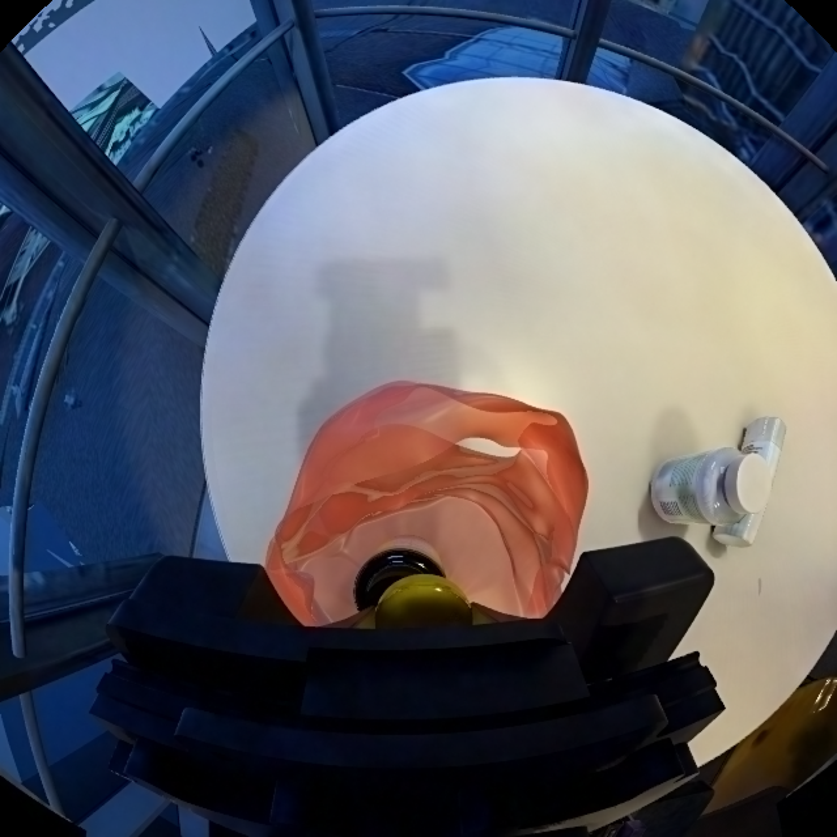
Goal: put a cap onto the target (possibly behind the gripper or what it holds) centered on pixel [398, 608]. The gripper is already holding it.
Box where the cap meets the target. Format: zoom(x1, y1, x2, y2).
zoom(290, 530, 490, 730)
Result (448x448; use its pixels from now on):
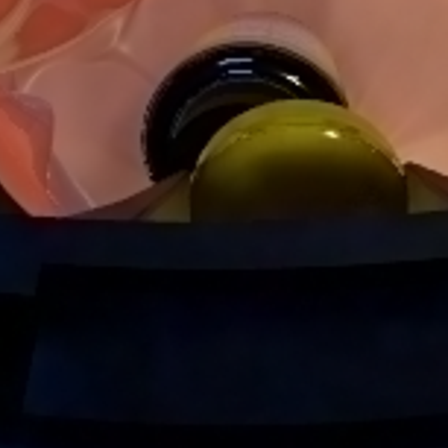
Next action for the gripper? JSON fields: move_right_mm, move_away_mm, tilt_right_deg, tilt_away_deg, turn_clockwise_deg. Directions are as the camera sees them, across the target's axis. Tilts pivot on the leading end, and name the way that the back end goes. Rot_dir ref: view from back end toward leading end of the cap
{"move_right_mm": -11.4, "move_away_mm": 1.3, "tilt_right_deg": -2, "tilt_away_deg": -8, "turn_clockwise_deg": 0}
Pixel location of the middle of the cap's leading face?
(298, 196)
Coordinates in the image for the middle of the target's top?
(241, 176)
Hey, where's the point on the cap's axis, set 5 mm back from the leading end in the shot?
(299, 207)
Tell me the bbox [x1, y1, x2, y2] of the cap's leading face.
[192, 99, 404, 282]
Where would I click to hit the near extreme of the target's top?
(248, 103)
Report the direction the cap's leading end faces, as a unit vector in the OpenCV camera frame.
[0.00, 0.07, 1.00]
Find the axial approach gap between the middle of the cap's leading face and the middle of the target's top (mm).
13.2 mm
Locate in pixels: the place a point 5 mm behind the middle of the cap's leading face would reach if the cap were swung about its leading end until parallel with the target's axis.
(298, 204)
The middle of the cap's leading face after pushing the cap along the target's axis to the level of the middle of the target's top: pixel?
(298, 176)
